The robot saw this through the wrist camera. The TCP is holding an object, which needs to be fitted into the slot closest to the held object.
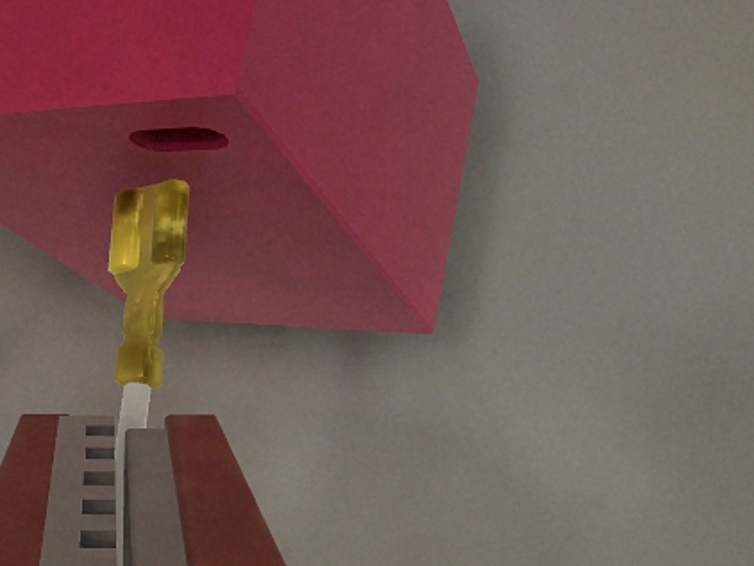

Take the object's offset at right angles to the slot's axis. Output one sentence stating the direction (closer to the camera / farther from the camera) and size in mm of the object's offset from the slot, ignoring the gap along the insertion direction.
The object is 6.6 mm farther from the camera.
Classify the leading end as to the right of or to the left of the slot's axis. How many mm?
1.4 mm left
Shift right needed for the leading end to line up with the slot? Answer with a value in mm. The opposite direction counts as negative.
1.4
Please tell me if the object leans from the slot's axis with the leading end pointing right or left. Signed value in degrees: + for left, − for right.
9.4
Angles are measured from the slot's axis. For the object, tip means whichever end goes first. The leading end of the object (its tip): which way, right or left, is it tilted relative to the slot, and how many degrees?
Left, 9.4°
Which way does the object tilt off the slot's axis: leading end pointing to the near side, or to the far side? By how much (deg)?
8.4 degrees to the far side
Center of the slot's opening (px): (178, 139)
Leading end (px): (151, 184)
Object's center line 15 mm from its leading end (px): (146, 346)
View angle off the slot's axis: 66.5 degrees
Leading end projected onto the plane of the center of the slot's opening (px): (155, 167)
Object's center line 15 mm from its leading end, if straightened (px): (116, 349)
